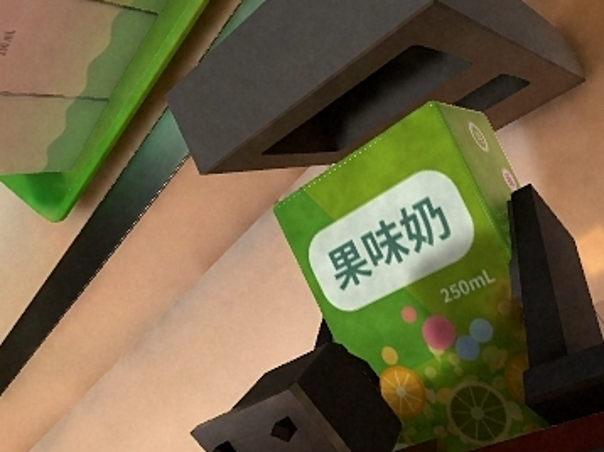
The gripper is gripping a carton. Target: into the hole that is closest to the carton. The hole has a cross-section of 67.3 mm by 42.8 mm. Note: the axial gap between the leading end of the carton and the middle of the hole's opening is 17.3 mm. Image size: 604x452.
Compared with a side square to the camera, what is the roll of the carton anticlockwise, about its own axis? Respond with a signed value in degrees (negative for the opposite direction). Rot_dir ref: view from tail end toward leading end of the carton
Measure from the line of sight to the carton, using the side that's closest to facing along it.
28

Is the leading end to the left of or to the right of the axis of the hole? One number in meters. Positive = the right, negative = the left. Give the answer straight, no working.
-0.0034

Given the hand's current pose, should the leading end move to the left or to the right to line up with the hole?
Right

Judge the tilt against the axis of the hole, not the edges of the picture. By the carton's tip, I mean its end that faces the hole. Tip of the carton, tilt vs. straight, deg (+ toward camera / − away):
-2°

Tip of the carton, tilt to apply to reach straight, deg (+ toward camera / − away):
2°

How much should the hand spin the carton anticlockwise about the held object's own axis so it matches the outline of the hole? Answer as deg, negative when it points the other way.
3

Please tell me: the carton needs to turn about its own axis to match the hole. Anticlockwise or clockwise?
Anticlockwise

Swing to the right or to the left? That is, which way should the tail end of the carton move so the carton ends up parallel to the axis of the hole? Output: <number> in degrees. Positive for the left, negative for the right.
2

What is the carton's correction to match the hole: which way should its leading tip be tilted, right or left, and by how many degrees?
Right, 2 degrees

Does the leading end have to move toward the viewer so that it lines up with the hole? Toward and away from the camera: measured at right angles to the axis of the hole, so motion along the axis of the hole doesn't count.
No

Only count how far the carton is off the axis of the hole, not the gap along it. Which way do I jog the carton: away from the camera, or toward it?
away

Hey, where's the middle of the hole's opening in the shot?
[368, 108]

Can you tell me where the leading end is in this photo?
[379, 157]

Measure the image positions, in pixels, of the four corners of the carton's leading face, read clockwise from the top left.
[268, 206], [431, 96], [483, 110], [345, 197]

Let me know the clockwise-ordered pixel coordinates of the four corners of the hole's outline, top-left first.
[257, 155], [415, 42], [475, 62], [338, 152]

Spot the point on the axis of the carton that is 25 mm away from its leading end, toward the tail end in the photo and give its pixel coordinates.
[413, 225]

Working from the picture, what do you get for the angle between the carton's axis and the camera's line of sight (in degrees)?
76

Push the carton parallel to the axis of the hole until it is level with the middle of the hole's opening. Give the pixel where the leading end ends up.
[357, 108]
